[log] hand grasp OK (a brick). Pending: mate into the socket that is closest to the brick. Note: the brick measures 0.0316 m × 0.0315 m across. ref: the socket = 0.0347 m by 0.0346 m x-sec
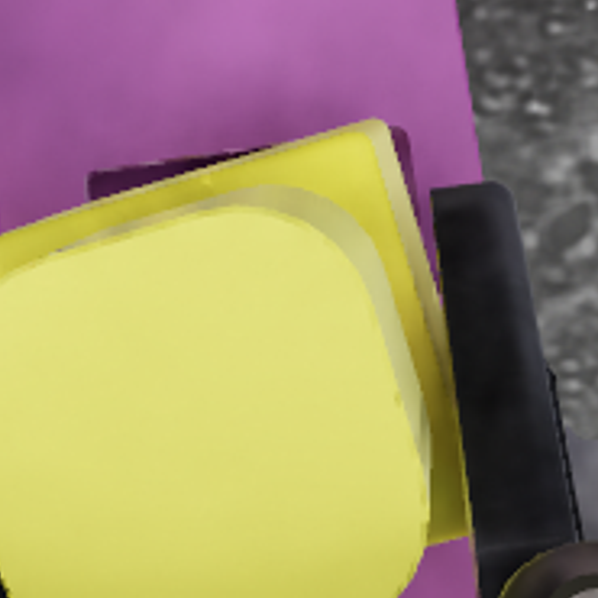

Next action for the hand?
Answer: Tilt the brick's back end 12 degrees right and 4 degrees toward the top of the picture, pivoting on its leading end. Turn it 8 degrees clockwise, as seen from its back end. Then slide it straight in.
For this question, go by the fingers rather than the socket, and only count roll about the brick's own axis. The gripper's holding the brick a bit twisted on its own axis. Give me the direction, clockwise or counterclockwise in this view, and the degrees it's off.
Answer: Counterclockwise, 9°
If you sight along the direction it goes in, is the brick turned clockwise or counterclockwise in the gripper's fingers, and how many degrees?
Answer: Counterclockwise, 9 degrees
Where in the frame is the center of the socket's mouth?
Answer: [268, 311]
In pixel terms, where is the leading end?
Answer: [276, 311]
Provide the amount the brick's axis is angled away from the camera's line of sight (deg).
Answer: 10
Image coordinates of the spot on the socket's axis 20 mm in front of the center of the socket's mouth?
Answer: [289, 328]
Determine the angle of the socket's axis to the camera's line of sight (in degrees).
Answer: 7
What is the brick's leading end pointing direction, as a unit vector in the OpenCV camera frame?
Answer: [0.14, -0.04, 0.99]
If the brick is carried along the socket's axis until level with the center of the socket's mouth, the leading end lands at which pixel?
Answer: [269, 306]
